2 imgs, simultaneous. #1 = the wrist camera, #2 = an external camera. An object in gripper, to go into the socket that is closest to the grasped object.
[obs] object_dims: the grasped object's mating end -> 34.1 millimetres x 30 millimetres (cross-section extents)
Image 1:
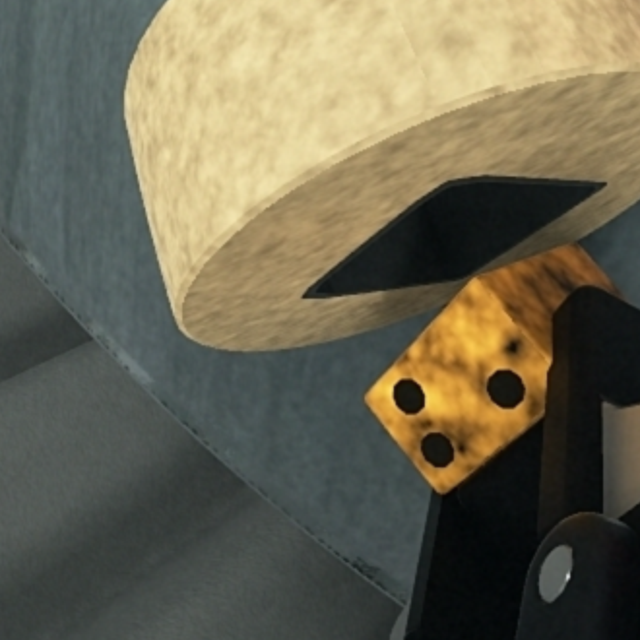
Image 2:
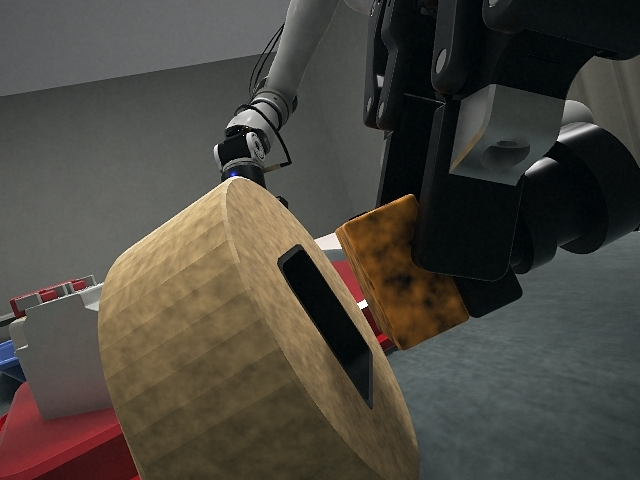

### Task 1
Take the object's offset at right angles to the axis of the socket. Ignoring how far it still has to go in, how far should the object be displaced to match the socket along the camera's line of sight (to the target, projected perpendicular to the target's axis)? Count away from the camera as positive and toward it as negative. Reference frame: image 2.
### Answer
+1 mm

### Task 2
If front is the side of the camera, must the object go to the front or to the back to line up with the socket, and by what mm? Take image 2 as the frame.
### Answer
To the back, 1 mm.

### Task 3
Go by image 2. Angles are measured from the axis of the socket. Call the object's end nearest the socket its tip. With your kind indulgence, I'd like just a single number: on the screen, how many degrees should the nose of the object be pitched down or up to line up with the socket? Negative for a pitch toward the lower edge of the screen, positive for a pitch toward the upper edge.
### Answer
-6°

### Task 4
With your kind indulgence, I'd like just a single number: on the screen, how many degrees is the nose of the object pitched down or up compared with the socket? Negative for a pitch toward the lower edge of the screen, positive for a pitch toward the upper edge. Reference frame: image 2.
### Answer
+6°

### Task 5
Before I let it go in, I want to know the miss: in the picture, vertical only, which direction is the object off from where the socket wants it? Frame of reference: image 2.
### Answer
Up

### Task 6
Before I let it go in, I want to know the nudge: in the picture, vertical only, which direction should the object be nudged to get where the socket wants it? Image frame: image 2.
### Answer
Down

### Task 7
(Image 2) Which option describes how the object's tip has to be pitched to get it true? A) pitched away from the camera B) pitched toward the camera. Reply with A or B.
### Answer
A
